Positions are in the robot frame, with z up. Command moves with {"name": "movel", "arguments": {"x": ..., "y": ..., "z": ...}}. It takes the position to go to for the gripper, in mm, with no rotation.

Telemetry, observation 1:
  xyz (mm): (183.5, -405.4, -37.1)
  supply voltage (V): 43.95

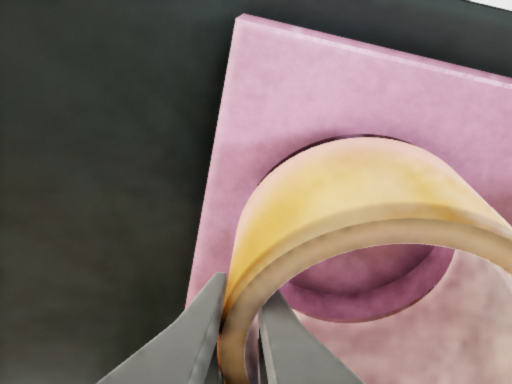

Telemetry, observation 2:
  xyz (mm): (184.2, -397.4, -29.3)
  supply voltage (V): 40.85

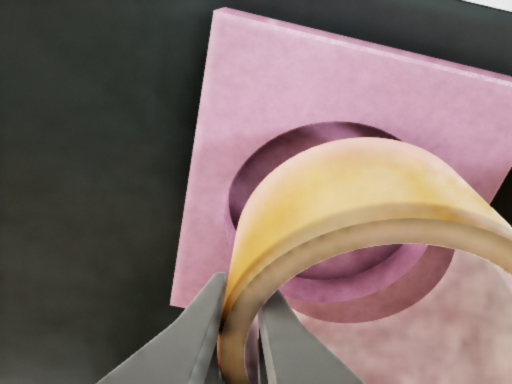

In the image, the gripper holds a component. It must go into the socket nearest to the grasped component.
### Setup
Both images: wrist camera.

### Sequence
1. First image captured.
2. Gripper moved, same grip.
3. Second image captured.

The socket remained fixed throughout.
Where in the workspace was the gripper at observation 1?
(183.5, -405.4, -37.1)

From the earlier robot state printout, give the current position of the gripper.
(184.2, -397.4, -29.3)

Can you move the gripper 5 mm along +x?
{"name": "movel", "arguments": {"x": 189.2, "y": -397.4, "z": -29.3}}
